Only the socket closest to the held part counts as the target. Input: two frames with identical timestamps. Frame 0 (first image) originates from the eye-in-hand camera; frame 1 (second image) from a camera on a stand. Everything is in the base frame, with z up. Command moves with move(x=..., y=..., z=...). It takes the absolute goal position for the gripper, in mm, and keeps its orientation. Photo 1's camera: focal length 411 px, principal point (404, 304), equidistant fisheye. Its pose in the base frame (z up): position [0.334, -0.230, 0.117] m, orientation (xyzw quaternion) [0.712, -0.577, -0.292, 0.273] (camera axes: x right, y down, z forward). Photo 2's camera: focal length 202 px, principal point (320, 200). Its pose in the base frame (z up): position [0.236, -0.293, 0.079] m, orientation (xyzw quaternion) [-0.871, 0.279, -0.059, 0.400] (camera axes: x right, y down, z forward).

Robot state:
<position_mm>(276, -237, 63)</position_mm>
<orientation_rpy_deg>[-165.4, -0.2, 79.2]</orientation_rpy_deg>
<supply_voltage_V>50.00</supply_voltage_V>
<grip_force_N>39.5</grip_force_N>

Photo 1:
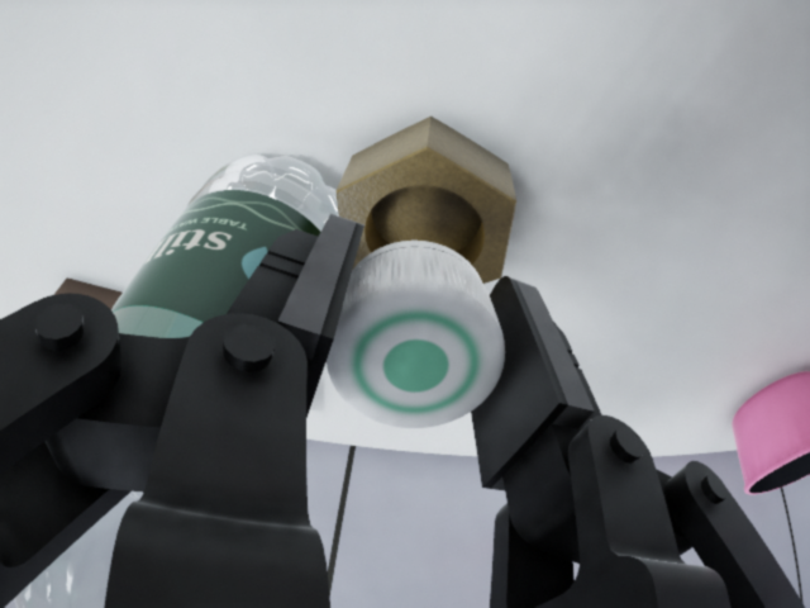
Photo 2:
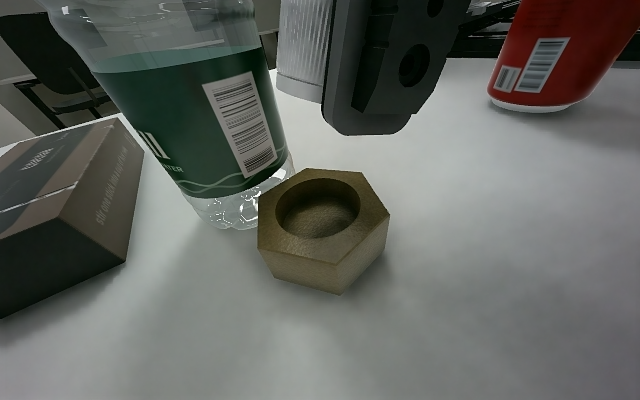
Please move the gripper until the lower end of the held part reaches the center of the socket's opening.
move(x=266, y=-239, z=25)

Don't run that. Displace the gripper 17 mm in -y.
move(x=276, y=-254, z=63)
